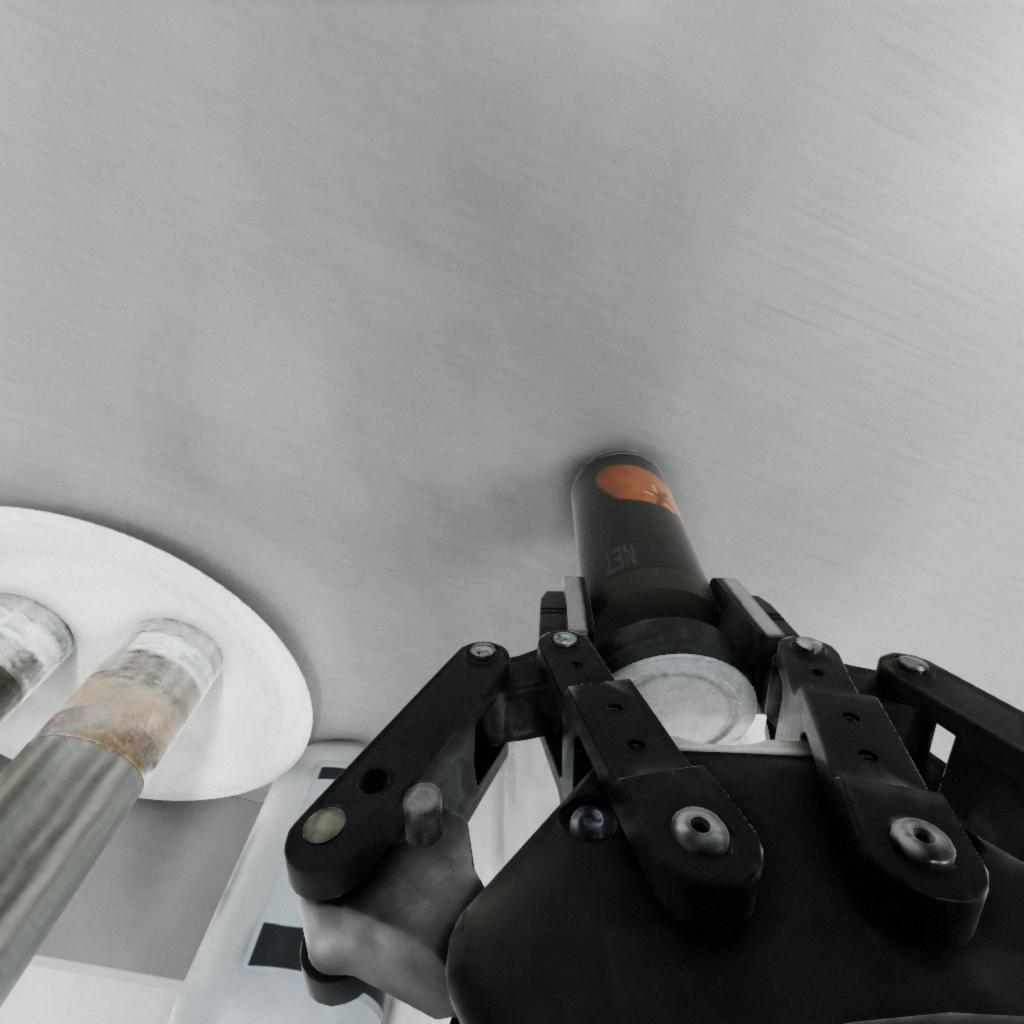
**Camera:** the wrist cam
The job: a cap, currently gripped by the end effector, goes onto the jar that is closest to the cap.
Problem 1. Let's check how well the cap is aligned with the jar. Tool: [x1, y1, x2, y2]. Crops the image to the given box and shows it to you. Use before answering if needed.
[510, 520, 790, 800]
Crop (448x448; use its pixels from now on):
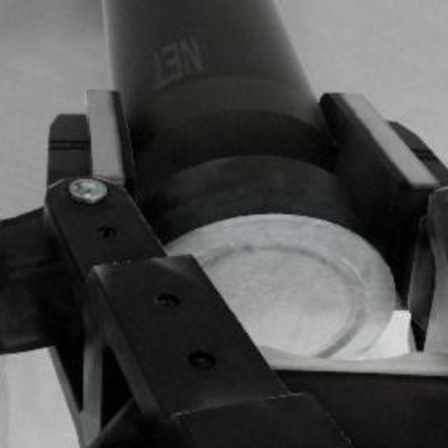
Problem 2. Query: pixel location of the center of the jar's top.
(232, 194)
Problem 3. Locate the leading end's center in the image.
(242, 246)
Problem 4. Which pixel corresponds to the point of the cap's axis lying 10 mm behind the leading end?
(255, 296)
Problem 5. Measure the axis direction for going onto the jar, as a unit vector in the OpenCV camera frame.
[0.04, -0.53, 0.85]
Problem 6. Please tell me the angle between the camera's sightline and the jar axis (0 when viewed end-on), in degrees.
47°
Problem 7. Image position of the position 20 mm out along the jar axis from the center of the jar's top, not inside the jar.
(255, 284)
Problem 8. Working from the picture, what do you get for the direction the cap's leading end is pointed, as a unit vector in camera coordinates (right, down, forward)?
[0.04, -0.52, 0.85]
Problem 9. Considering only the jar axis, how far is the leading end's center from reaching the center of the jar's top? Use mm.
14.8 mm
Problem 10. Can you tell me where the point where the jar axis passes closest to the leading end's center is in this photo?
(249, 259)
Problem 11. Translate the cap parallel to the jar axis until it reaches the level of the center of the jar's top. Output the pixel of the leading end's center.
(226, 181)
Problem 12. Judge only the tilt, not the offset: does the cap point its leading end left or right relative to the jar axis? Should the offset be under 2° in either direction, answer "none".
none
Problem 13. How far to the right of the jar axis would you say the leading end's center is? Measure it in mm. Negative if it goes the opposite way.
-0.6
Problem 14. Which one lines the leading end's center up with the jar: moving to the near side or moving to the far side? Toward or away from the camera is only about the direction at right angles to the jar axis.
Far side
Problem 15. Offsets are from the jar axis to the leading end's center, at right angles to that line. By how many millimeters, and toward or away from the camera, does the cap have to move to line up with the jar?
3.4 mm away from the camera.
